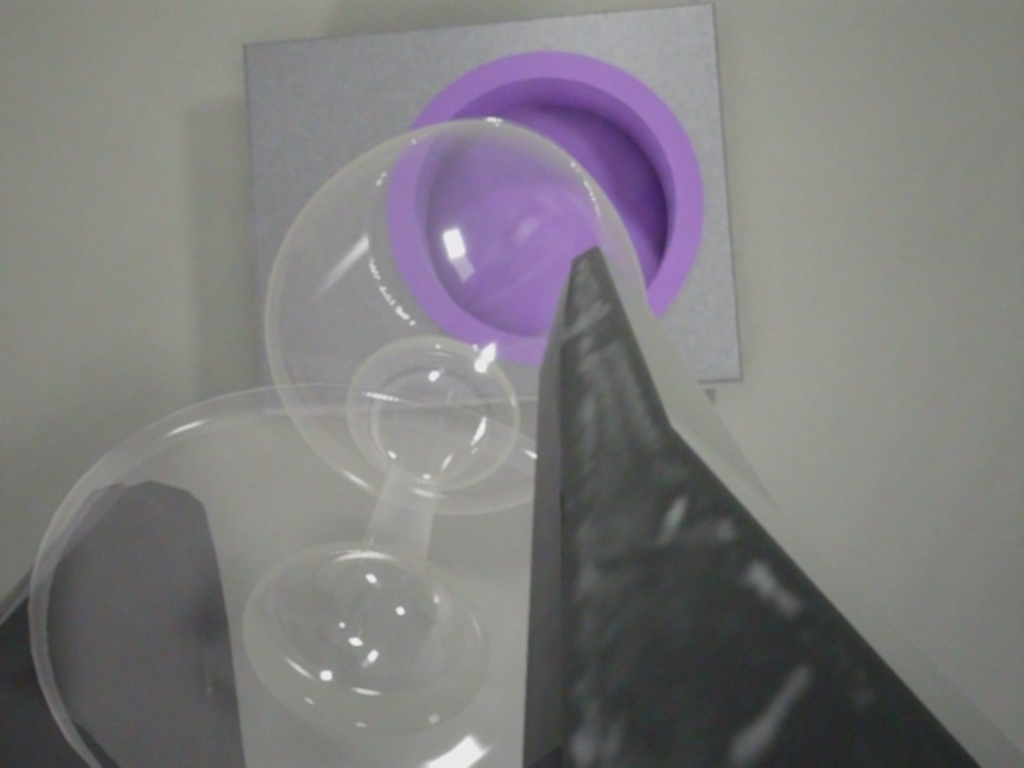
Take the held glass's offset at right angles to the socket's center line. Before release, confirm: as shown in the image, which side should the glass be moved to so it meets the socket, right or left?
Right
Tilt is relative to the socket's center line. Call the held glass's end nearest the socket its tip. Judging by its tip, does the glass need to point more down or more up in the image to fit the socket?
down
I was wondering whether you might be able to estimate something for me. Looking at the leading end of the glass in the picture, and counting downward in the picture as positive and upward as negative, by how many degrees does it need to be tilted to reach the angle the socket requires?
+28.2°
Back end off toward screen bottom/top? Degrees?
Toward screen bottom, 28.2°
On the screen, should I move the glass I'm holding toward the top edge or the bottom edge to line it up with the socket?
top
